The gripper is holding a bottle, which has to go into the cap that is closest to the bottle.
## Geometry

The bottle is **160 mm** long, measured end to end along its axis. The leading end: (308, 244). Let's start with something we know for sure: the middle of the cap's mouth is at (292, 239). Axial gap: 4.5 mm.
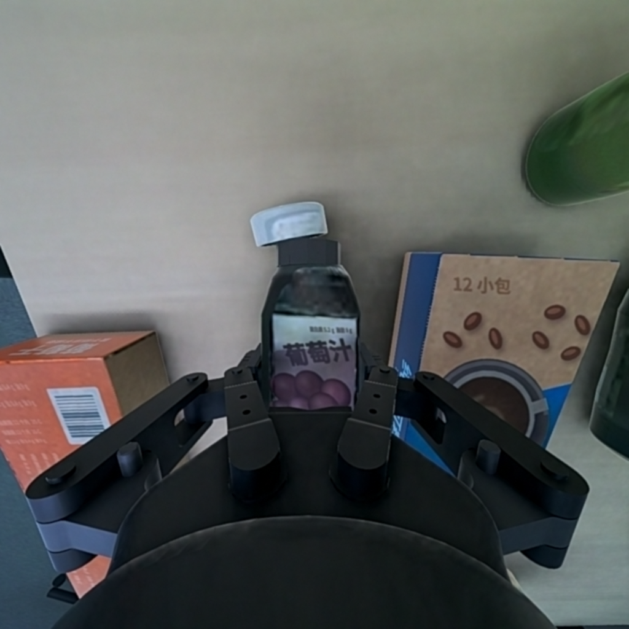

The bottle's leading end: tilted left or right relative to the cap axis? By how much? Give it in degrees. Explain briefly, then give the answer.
Leading end at (308, 244)
50 mm back along its center line: (309, 329)
If it were straight, that would be at (323, 325)
The difference has a component of 14.5 px left
At about 1.61 px/mm, that's 14.5 / 1.61 = 9.0 mm
Its back end leans asin(9.0 / 50) = 10° that way, so its leading end points right
Answer: Right, 10°

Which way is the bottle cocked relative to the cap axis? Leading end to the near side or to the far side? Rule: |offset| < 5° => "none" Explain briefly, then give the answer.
If it were straight, the bottle would be seen about 88° from end-on
It's seen about 80° from end-on
Its back end leans 88 - 80 = 8° to the near side, so its leading end points to the far side
Answer: Far side
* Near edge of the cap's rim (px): (290, 237)
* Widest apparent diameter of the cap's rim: 65 px
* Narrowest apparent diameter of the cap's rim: 4 px
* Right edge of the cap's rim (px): (324, 233)
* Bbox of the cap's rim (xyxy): [260, 233, 323, 246]
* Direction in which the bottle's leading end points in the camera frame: [-0.01, -0.99, -0.12]
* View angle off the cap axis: 86°
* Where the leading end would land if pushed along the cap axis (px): (306, 236)
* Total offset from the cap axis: 10.7 mm
